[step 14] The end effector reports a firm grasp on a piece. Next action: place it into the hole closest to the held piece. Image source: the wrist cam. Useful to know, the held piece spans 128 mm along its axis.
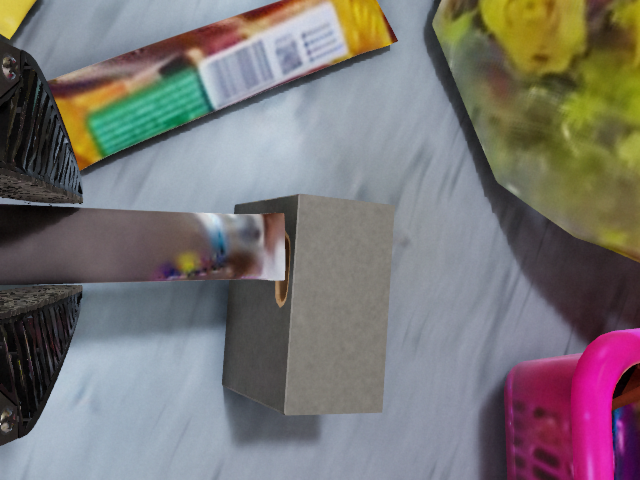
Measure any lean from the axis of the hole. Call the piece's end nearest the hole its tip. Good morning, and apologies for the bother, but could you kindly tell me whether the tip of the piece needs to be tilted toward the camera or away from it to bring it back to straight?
Toward
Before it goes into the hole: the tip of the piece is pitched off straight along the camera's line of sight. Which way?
Away from the lens
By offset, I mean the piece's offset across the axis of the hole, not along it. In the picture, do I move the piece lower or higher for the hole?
Move it lower in the picture.
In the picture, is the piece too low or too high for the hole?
It's too high in the picture.
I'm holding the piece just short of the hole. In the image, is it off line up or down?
up
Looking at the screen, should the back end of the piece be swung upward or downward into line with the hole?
upward
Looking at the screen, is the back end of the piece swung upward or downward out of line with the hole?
downward
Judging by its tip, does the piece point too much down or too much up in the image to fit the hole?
up
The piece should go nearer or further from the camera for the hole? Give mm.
Further, 6.5 mm.
